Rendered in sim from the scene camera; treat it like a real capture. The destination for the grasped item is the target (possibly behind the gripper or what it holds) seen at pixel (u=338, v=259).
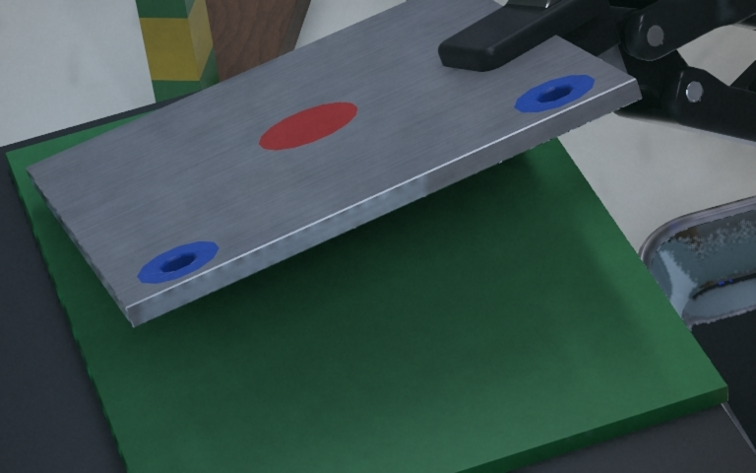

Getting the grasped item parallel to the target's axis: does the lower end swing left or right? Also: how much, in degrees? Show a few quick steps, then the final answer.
Lower end at (315, 145)
10 mm back along its center line: (300, 106)
If it were straight, that would be at (310, 110)
The difference has a component of 8.6 px left
At about 4.34 px/mm, that's 8.6 / 4.34 = 2.0 mm
Its rear end leans asin(2.0 / 10) = 12° that way, so its lower end points right
So: Left, 12 degrees
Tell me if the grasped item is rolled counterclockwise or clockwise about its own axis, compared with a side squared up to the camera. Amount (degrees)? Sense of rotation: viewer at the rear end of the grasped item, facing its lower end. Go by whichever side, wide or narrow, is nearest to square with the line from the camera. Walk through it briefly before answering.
Across its lower end, its midline runs from (78, 250) to (544, 43)
Square to the camera, that would run from (73, 236) to (557, 53)
So it's rolled about 10° counterclockwise
So: Counterclockwise, 10 degrees
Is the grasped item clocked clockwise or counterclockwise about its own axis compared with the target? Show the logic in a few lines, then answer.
Across its lower end, its midline runs from (78, 250) to (544, 43)
Matched to the target, that would run from (76, 246) to (549, 46)
So it's rolled about 3° counterclockwise
So: Counterclockwise
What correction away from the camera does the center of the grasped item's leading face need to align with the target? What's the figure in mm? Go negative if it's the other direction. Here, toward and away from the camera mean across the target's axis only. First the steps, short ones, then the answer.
Lower end at (315, 145), target at (338, 259)
Gap along the axis ≈ 32.9 mm
Pushed straight on, it lands at (332, 254)
Its miss has a component of 6.7 px farther from the camera
Scale that way ≈ 2.63 px/mm
Offset = 6.7 / 2.63 = 2.5 mm
So: -2.5
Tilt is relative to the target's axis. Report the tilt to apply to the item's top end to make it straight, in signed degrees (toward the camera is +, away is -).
+18°
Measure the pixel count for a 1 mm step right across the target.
4.2
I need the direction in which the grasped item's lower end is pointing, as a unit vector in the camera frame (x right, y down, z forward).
[0.33, 0.87, 0.36]
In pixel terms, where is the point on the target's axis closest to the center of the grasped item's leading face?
(322, 150)
